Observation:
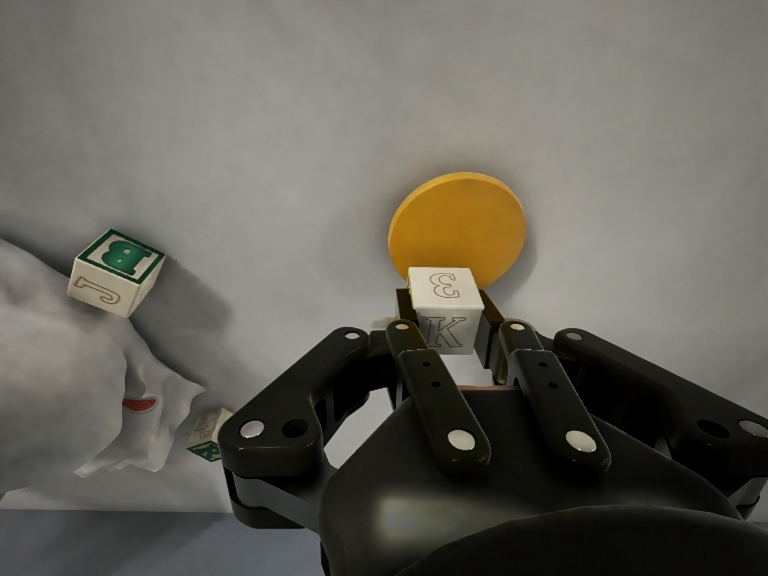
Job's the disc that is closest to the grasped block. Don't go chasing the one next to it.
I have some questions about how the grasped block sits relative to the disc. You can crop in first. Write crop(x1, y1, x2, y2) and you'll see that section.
crop(230, 90, 560, 420)
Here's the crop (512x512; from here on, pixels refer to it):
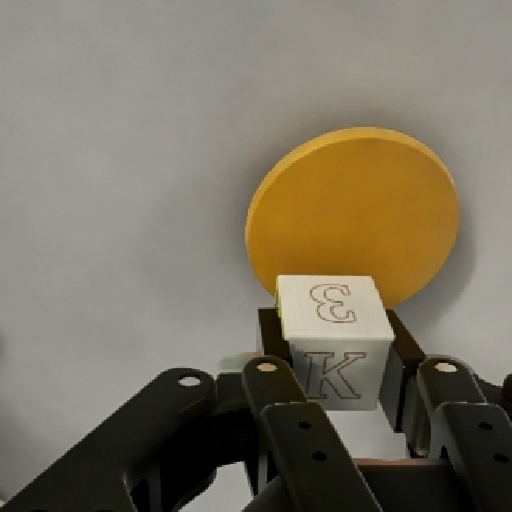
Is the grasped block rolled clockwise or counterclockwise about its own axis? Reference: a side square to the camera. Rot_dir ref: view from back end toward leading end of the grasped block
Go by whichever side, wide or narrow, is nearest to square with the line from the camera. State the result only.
Clockwise
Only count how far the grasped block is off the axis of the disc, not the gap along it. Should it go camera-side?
Yes.
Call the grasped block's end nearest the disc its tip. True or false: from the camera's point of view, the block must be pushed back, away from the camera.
False
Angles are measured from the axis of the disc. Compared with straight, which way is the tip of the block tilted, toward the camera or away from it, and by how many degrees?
Away from the camera, 2°
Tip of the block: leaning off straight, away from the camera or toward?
Away
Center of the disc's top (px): (352, 239)
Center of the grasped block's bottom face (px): (319, 311)
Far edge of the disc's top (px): (370, 316)
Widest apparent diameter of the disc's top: 218 px
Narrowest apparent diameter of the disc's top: 178 px
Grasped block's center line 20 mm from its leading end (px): (328, 352)
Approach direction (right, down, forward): [-0.02, -0.63, 0.77]
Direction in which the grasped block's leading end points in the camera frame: [-0.02, -0.60, 0.80]
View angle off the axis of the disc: 35°
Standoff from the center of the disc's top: 18 mm
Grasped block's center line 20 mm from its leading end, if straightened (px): (328, 354)
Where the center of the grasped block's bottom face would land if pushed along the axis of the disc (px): (312, 279)
